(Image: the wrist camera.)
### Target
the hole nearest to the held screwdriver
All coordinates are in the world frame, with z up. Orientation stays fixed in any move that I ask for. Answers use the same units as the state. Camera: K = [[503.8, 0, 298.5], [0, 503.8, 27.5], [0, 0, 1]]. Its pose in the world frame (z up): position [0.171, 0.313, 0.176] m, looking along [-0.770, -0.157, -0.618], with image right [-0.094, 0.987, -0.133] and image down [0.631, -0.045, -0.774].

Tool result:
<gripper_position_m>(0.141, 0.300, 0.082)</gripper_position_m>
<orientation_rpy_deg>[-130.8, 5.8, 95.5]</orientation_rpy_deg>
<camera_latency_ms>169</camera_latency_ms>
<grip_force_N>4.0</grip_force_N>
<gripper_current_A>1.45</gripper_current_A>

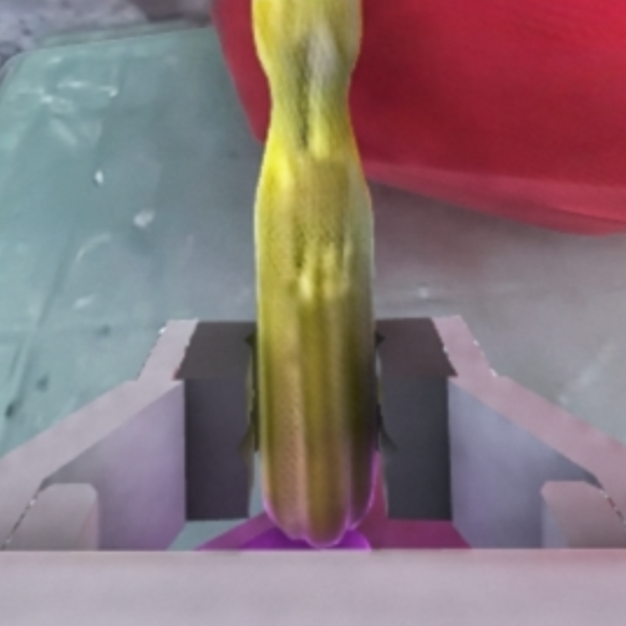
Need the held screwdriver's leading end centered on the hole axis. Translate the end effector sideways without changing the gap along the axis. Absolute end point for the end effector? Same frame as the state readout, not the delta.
(0.145, 0.297, 0.088)
